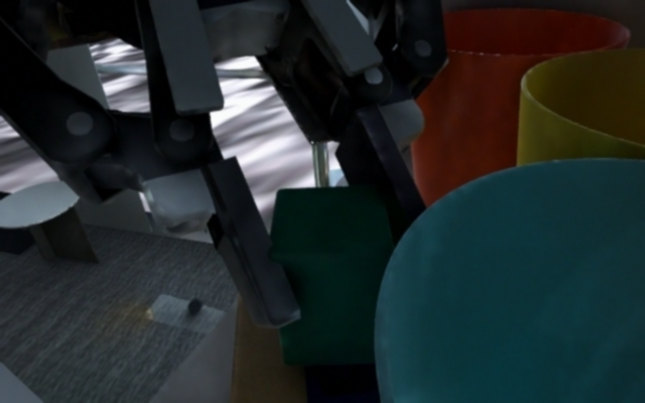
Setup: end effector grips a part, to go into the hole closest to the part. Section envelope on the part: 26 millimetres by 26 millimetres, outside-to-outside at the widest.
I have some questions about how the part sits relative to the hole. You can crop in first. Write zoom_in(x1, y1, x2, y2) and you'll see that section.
zoom_in(230, 123, 510, 403)
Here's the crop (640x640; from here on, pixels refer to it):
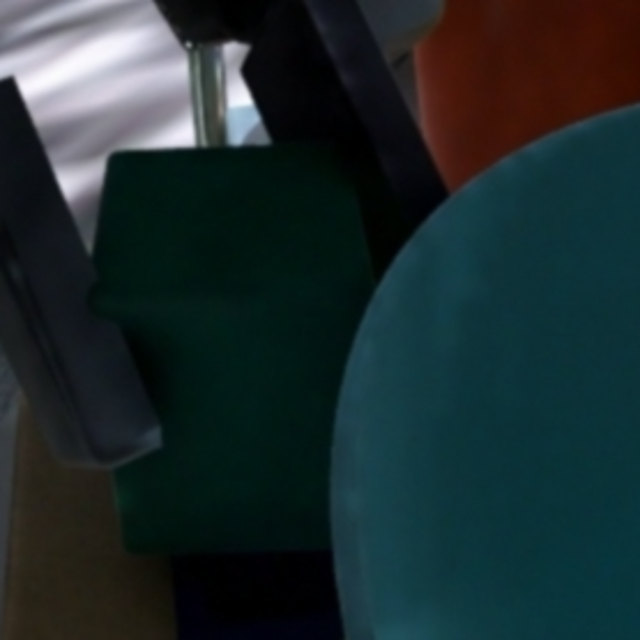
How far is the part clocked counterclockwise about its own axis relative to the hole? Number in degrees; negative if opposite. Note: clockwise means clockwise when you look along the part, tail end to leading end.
-6
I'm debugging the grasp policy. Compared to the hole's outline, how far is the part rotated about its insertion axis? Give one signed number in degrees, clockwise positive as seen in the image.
6°
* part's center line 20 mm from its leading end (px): (233, 332)
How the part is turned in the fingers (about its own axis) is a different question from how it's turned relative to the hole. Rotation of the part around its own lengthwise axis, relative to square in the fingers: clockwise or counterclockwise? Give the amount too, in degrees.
27 degrees clockwise
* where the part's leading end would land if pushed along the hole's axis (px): (241, 475)
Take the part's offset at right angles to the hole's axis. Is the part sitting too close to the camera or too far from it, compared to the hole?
Too far
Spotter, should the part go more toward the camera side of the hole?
Yes
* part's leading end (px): (240, 461)
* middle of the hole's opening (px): (313, 505)
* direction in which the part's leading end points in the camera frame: [0.05, 0.84, 0.54]
